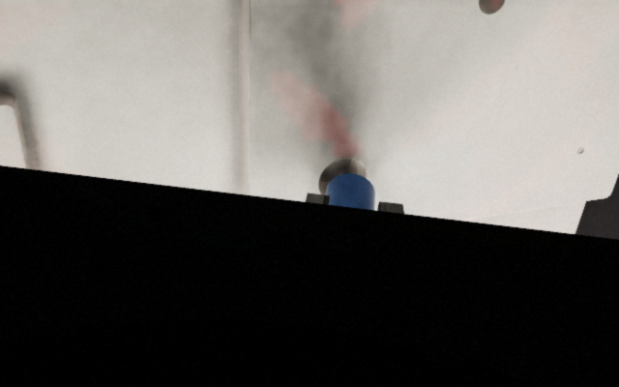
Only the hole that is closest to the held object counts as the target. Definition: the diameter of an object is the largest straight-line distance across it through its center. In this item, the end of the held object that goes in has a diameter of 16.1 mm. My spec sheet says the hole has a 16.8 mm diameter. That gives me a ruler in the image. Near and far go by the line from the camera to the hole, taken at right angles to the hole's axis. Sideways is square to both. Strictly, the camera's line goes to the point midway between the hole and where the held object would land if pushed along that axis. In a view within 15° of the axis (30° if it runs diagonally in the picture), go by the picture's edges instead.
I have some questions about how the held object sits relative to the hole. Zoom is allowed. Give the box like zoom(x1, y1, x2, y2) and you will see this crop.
zoom(290, 130, 400, 240)
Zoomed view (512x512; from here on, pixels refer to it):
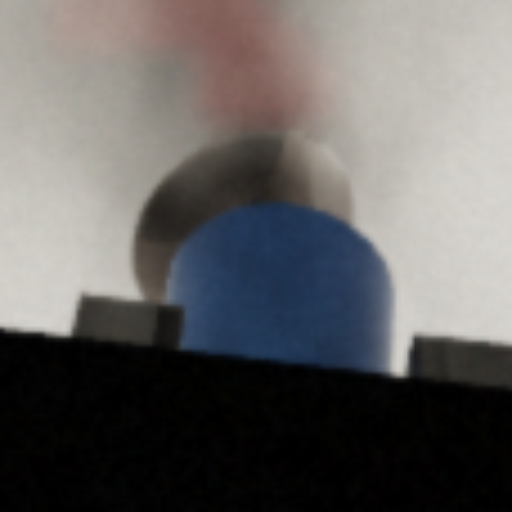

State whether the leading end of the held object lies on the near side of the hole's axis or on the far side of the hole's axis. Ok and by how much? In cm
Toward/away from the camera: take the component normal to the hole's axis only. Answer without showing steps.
0.04 cm to the far side

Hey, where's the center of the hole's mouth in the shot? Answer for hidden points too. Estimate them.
(245, 235)

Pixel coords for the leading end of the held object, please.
(281, 289)

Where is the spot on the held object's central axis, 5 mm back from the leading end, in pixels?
(277, 335)

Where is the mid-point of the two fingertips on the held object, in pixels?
(279, 502)

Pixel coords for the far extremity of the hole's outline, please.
(297, 310)

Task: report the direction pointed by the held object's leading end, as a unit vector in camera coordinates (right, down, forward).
[0.11, -0.64, 0.76]

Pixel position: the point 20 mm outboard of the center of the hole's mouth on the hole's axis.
(350, 385)

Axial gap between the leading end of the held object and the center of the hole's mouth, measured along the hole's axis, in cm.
0.70 cm

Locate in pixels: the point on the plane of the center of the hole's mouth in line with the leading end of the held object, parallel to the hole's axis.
(247, 239)

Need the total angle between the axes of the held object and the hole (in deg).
25

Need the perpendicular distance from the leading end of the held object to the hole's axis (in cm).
0.04
